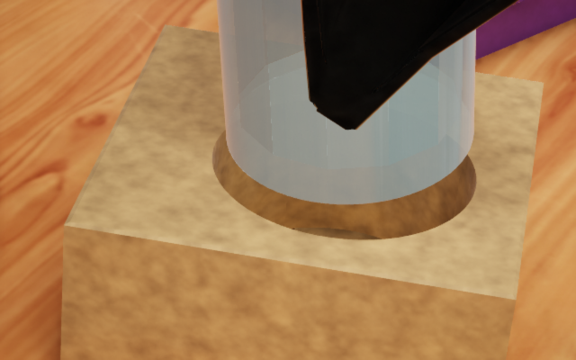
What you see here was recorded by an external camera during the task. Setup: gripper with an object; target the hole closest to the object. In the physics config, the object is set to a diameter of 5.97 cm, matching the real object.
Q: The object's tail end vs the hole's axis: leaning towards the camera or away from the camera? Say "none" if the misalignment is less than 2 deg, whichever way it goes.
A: Towards
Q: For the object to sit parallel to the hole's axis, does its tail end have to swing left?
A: No
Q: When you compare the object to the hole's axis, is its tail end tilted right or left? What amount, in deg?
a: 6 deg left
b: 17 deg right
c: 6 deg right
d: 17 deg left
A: a
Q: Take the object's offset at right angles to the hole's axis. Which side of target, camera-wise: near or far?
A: Far.
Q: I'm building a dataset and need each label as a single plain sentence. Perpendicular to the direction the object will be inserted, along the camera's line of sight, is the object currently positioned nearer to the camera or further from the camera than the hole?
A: It is positioned further from the camera.
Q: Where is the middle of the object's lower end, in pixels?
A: (349, 130)
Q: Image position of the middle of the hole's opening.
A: (344, 165)
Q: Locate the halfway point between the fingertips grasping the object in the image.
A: (303, 11)
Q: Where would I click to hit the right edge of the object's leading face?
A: (474, 132)
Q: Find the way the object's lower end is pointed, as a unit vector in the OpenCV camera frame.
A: [0.04, 0.80, 0.60]
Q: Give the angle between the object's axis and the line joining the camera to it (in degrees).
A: 55
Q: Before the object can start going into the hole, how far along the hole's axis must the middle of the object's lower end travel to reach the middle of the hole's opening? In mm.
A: 5.0 mm
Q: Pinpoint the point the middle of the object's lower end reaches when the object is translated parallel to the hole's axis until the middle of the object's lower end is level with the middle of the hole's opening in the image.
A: (347, 147)
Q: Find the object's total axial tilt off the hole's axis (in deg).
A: 8
